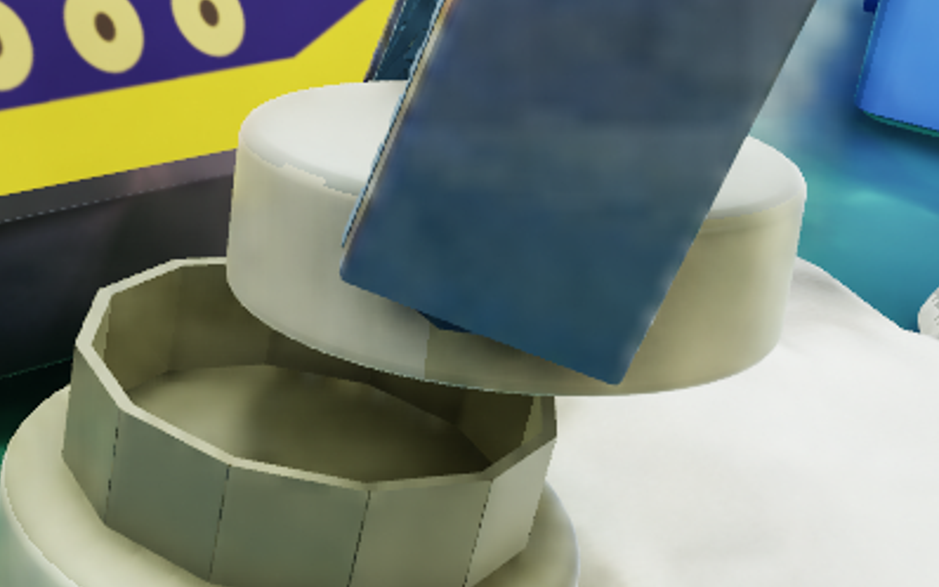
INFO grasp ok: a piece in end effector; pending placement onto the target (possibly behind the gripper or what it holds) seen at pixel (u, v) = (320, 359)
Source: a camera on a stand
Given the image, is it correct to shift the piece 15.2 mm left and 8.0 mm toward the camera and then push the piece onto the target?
No. Swing the piece's rear end 6° right and 7° toward the camera, pivoting on its leading end. Then make that move, and guide it straight on.
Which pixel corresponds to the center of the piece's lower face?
(498, 300)
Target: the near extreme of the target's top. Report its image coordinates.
(284, 478)
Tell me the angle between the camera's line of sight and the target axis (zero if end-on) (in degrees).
63°
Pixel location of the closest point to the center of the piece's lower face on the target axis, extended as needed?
(332, 301)
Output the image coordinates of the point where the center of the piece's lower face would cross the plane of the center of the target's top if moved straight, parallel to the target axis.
(484, 356)
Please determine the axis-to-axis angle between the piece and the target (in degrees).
9°
